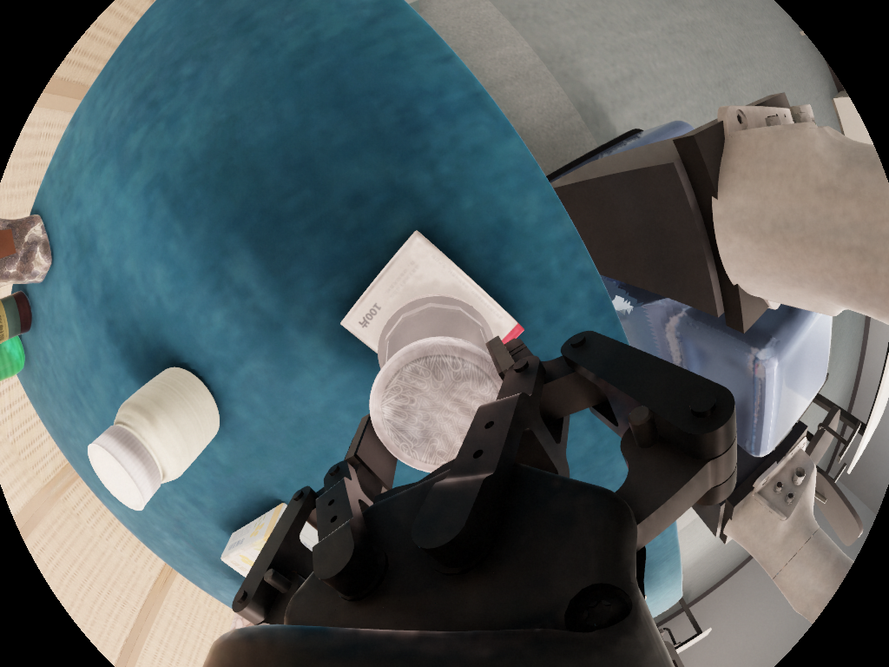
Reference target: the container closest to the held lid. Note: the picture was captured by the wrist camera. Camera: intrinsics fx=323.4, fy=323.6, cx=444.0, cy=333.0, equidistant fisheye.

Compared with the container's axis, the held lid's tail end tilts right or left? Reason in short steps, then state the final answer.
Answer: Leading end at [442, 405]
10 mm back along its center line: [441, 414]
If it were straight, that would be at [444, 417]
The difference has a component of 2.6 px left
At about 2.4 px/mm, that's 2.6 / 2.4 = 1.1 mm
Its tail end leans asin(1.1 / 10) = 6° that way, so its leading end points right
So: left
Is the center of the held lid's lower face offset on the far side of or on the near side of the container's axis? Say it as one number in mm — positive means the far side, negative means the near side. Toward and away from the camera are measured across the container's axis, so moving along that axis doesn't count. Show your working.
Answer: Leading end at [442, 405], container at [437, 360]
Gap along the axis ≈ 24.6 mm
Pushed straight on, it lands at [439, 380]
Its miss has a component of 19.8 px to the far side
Scale that way ≈ 1.78 px/mm
Offset = 19.8 / 1.78 = 11.1 mm
So: 11.1
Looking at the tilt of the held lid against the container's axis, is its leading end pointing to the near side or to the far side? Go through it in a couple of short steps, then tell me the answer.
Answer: Leading end at [442, 405]
10 mm back along its center line: [441, 414]
If it were straight, that would be at [444, 417]
The difference has a component of 3.1 px to the near side
At about 1.99 px/mm, that's 3.1 / 1.99 = 1.6 mm
Its tail end leans asin(1.6 / 10) = 9° that way, so its leading end points to the far side
So: far side
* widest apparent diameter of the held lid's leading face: 138 px
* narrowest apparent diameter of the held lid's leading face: 126 px
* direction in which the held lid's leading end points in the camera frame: [0.05, -0.18, 0.98]
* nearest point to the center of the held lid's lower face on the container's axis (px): [440, 383]
